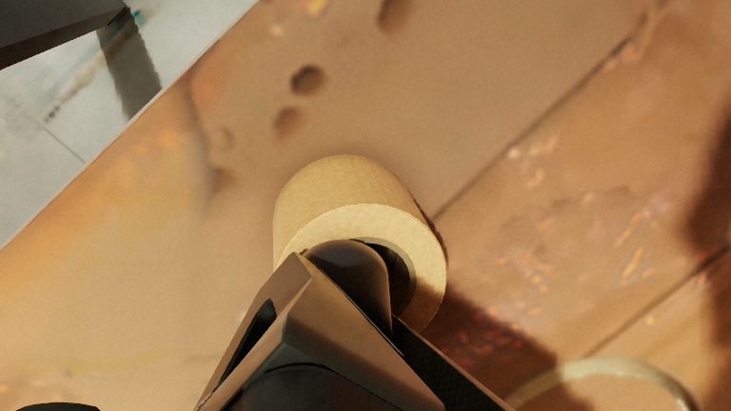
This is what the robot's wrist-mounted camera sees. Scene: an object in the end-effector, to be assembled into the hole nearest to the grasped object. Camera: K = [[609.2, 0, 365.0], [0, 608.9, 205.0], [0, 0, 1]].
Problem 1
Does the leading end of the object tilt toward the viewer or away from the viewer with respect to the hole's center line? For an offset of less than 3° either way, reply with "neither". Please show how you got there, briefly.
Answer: If it were straight, the object would be seen about 29° from end-on
It's seen about 35° from end-on
Its back end leans 35 - 29 = 6° away from the viewer, so its leading end points toward the viewer
=> toward
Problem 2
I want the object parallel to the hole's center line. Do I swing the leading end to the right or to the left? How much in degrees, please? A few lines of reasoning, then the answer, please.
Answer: Leading end at x=339, y=277
10 mm back along its center line: x=340, y=303
If it were straight, that would be at x=344, y=298
The difference has a component of 5.2 px to the left
At about 4.5 px/mm, that's 5.2 / 4.5 = 1.2 mm
Its back end leans asin(1.2 / 10) = 7° that way, so its leading end points to the right
=> left, 7°
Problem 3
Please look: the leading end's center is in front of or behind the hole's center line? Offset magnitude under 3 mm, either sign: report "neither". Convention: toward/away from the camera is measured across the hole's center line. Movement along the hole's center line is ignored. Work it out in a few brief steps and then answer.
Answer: Leading end at x=339, y=277, hole at x=362, y=285
Gap along the axis ≈ 2.7 mm
Pushed straight in, it lands at x=338, y=272
Its miss has a component of 19.5 px toward the viewer
Scale that way ≈ 3.59 px/mm
Offset = 19.5 / 3.59 = 5.4 mm
=> in front
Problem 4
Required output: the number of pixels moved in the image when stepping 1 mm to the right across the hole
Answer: 4.1
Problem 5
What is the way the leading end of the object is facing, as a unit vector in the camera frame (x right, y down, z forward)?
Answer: [-0.05, -0.47, 0.88]
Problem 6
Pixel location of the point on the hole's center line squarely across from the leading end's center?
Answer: x=364, y=291
